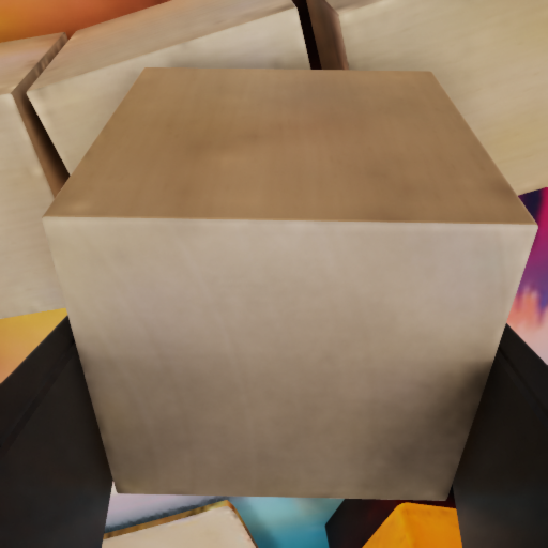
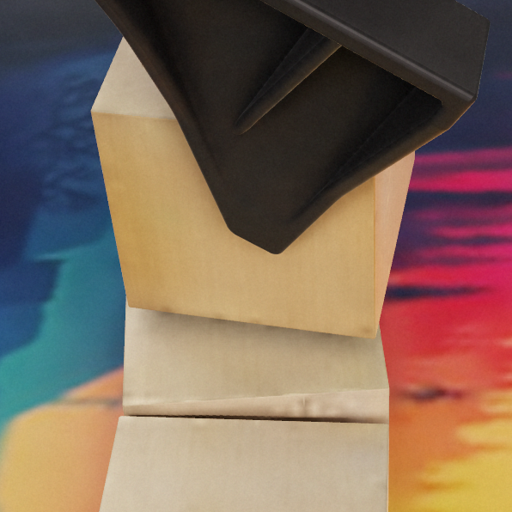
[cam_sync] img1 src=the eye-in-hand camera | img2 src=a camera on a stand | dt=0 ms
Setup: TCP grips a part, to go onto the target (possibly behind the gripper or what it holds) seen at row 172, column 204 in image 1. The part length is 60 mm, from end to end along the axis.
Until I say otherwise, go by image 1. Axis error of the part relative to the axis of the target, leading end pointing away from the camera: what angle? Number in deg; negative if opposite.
0

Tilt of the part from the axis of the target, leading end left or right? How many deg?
right, 7°

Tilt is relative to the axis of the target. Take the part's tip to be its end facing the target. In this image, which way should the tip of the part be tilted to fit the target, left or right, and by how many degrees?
Left, 7 degrees

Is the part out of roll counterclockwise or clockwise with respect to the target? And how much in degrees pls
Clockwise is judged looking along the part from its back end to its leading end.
clockwise, 16°

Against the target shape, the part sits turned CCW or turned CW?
CW

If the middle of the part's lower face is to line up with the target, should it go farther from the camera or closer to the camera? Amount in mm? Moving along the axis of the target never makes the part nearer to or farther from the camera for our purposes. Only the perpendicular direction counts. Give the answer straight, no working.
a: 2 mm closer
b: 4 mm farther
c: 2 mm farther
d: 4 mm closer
d

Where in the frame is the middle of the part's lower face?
(285, 193)

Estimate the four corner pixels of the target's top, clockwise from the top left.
(22, 91), (297, 4), (349, 237), (134, 297)

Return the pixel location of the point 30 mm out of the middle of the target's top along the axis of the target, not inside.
(204, 239)

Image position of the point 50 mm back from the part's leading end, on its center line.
(284, 343)

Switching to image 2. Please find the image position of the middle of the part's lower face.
(276, 230)

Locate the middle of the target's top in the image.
(249, 304)

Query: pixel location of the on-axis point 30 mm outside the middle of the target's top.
(241, 201)

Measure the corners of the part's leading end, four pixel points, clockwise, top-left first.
(190, 136), (415, 158), (375, 340), (127, 307)

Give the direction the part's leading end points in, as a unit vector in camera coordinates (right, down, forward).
[0.10, 0.67, 0.73]

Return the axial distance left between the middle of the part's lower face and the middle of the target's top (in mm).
7 mm

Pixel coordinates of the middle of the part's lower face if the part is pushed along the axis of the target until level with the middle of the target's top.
(277, 254)

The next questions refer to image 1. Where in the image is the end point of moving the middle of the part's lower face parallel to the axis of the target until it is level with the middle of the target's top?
(281, 179)
